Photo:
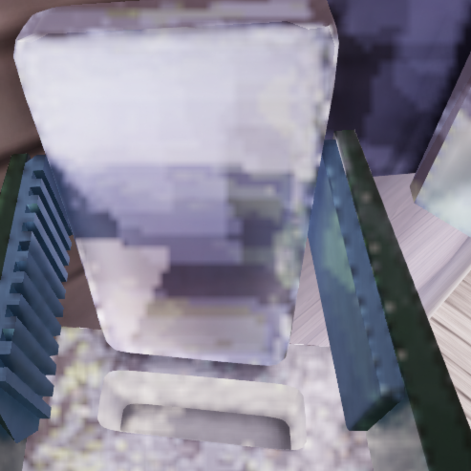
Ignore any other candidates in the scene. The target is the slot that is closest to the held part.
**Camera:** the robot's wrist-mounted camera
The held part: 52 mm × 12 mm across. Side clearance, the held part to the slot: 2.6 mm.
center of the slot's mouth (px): (198, 407)
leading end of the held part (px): (194, 341)
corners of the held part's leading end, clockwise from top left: (118, 317), (279, 331), (281, 369), (110, 352)
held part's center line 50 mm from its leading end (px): (184, 228)
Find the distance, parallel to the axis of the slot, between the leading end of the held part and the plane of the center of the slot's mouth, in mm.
Hard to tell from nearly end-on: about 0 to 9 mm. A look from the side would settle it.
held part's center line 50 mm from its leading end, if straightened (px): (183, 255)
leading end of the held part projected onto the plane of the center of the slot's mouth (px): (194, 347)
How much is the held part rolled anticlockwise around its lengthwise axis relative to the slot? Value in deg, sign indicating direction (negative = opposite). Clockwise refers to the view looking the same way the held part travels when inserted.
-1.1
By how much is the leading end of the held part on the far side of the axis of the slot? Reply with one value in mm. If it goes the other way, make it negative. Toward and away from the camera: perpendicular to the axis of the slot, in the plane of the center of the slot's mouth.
17.4
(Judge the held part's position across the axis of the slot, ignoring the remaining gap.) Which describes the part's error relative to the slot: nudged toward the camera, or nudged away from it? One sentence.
It's nudged away from the camera.
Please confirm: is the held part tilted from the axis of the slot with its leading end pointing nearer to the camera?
yes
